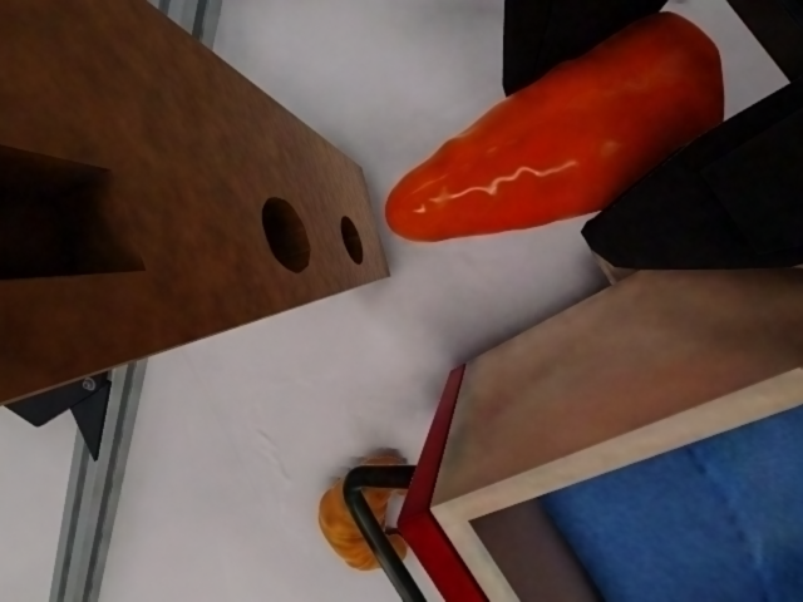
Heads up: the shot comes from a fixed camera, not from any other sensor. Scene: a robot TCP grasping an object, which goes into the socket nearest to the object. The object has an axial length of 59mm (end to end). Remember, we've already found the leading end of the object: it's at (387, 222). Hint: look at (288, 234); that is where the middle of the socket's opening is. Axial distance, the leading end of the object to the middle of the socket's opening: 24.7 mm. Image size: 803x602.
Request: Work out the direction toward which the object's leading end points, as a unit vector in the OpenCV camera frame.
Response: [-0.93, 0.35, 0.14]
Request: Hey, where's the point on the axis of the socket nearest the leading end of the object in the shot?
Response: (382, 204)
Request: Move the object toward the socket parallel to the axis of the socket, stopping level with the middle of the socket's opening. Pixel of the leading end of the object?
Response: (292, 251)
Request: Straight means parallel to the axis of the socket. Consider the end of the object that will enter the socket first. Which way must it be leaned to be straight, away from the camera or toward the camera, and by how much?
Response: Away from the camera, 7°
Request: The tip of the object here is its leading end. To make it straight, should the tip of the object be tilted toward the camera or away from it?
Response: The tip should be tilted 7° away from the camera.
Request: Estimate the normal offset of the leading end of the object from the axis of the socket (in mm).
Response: 4 mm
